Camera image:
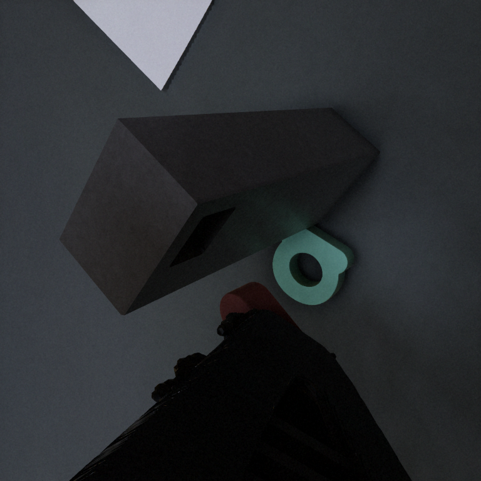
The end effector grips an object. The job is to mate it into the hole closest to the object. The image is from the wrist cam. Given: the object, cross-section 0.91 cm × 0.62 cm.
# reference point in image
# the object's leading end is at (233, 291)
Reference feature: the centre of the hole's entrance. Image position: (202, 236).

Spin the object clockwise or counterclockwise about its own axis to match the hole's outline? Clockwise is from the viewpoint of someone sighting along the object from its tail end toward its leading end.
clockwise

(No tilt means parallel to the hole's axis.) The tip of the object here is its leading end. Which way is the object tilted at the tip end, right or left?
Right

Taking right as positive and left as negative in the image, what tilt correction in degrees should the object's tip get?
-4°

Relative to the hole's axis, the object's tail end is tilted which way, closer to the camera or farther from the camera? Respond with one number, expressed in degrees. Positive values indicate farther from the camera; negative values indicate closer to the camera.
-6
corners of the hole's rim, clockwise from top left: (202, 217), (237, 206), (202, 253), (167, 268)
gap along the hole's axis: 12 mm
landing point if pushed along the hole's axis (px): (192, 246)
